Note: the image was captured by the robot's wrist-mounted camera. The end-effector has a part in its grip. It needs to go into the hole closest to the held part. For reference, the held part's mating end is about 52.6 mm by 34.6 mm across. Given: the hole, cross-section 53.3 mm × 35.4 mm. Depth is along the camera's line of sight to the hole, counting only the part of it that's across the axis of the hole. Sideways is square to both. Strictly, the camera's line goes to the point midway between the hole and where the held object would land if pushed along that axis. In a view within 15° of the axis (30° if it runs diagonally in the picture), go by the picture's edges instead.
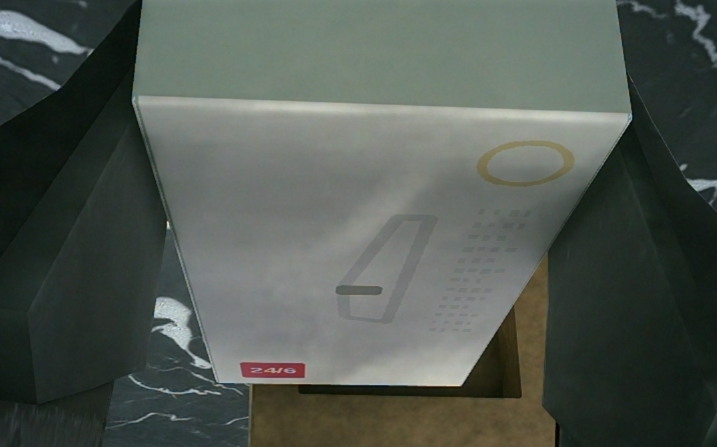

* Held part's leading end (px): [340, 308]
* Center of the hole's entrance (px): [409, 324]
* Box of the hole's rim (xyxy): [297, 253, 522, 398]
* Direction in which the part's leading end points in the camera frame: [-0.08, 0.40, 0.91]
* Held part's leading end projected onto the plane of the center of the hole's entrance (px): [332, 333]
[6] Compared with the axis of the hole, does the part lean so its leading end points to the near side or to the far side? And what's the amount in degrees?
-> Far side, 2 degrees
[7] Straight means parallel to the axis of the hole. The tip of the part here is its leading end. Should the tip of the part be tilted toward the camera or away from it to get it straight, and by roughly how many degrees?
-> Toward the camera, 2°
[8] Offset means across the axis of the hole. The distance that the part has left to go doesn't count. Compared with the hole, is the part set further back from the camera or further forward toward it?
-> Further forward
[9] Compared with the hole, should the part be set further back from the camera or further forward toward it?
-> Further back
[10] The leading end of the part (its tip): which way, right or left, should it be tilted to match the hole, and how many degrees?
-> Left, 3°
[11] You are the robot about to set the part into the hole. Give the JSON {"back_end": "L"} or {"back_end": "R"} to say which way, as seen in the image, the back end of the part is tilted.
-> {"back_end": "L"}
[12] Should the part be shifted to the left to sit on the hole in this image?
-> No
